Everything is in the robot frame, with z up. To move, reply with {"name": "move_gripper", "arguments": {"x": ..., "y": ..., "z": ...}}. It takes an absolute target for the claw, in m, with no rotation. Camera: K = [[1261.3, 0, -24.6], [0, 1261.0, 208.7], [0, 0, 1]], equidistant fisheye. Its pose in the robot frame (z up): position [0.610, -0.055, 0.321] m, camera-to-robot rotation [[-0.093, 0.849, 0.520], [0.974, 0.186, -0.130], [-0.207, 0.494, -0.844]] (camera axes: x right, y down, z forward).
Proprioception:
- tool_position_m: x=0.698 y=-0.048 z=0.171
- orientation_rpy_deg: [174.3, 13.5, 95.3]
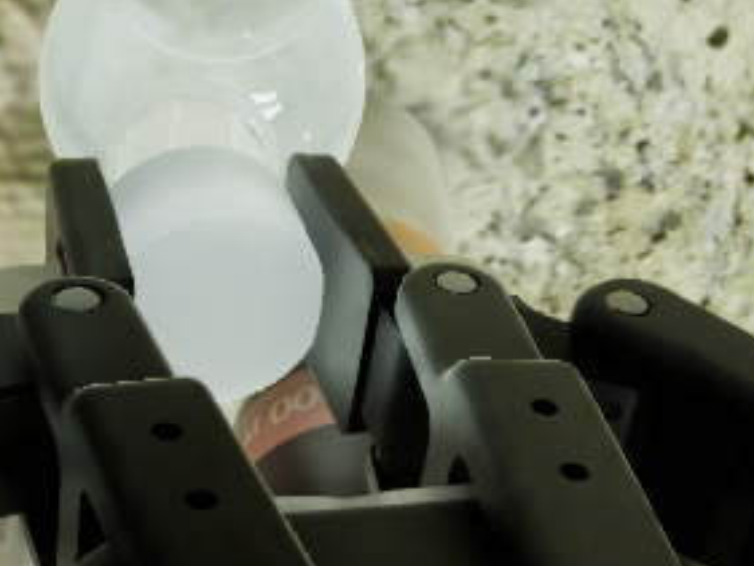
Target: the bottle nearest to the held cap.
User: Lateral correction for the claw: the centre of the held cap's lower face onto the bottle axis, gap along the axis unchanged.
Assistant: {"name": "move_gripper", "arguments": {"x": 0.704, "y": -0.049, "z": 0.171}}
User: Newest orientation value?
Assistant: [174.3, 13.5, 95.3]
